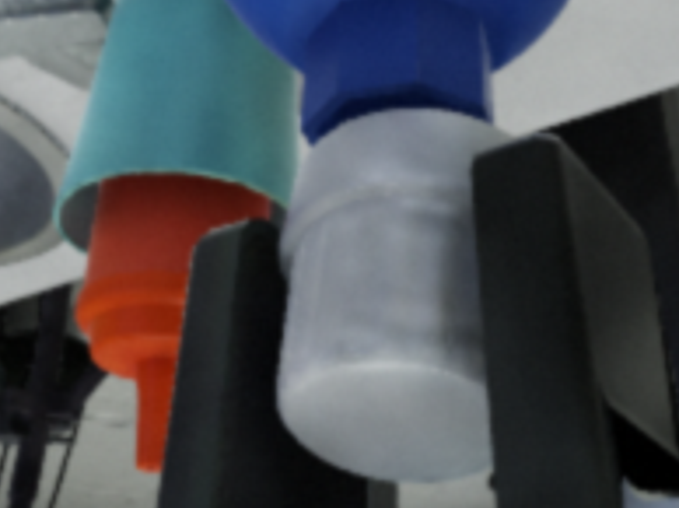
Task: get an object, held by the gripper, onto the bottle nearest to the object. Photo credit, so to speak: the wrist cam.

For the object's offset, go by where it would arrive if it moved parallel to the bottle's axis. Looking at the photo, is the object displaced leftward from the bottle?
No
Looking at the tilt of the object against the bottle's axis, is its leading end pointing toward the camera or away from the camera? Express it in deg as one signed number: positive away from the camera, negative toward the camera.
16
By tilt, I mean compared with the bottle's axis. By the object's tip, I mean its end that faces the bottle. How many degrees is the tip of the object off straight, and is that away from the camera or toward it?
16°, away from the camera
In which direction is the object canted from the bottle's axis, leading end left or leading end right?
Right
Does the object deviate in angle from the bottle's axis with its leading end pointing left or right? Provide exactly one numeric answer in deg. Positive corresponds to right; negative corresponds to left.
7
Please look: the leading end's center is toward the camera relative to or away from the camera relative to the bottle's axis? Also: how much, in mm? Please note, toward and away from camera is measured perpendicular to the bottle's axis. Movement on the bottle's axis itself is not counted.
Toward, 1.7 mm
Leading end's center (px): (425, 204)
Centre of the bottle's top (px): (400, 139)
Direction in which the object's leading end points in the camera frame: [0.14, -0.68, 0.72]
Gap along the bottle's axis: 8.3 mm
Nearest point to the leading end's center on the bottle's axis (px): (400, 212)
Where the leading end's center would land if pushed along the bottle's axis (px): (423, 129)
